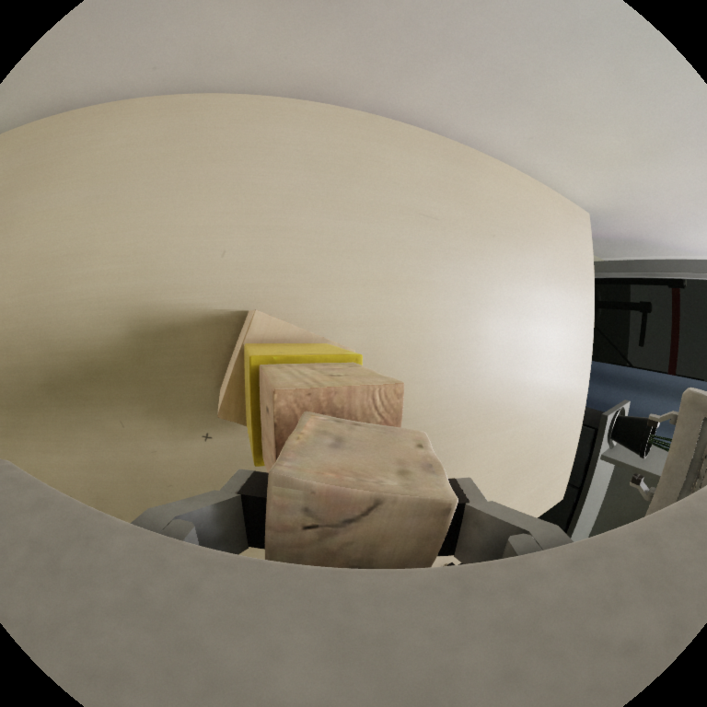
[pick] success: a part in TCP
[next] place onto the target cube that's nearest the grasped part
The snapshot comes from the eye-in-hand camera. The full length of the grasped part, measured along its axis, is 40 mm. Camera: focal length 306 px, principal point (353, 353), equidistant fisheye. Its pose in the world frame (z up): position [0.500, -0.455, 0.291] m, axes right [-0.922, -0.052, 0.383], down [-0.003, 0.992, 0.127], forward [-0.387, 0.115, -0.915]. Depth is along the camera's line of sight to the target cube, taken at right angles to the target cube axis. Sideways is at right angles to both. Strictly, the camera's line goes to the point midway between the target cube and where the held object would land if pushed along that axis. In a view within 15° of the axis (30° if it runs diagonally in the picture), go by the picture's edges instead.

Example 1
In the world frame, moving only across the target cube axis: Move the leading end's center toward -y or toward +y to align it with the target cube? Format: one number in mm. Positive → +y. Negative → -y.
-4
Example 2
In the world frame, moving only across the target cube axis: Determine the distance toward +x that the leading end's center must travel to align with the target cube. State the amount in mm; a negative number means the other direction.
0
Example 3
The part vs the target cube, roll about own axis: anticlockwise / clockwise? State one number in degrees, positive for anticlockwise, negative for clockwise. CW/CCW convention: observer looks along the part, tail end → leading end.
-7.5
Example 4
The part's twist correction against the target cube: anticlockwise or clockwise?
The twist correction is anticlockwise.
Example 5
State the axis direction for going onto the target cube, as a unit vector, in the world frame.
[0.00, 0.00, -1.00]
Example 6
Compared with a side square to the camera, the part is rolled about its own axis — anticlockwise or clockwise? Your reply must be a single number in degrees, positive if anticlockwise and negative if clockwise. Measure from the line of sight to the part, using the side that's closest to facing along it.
-7.2
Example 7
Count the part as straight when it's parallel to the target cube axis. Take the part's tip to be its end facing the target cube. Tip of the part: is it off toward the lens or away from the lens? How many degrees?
Away from the lens, 14.6°
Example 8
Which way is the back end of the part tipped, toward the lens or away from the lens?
Toward the lens
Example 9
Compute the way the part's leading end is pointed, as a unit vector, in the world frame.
[-0.41, -0.02, -0.91]
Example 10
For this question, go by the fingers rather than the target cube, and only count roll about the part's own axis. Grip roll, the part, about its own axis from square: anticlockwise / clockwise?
Clockwise
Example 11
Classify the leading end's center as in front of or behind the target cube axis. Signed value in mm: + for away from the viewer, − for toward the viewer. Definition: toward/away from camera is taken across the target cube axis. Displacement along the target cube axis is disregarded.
3
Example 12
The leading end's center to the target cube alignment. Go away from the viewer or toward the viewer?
Toward
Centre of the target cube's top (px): (342, 451)
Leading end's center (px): (355, 474)
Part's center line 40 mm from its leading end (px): (350, 557)
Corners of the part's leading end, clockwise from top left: (304, 410), (426, 430), (398, 525), (292, 508)
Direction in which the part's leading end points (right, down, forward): [0.03, -0.13, 0.99]
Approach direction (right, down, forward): [-0.38, -0.13, 0.91]
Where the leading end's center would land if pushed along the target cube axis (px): (342, 459)
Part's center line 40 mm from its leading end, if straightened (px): (420, 546)
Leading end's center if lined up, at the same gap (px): (354, 465)
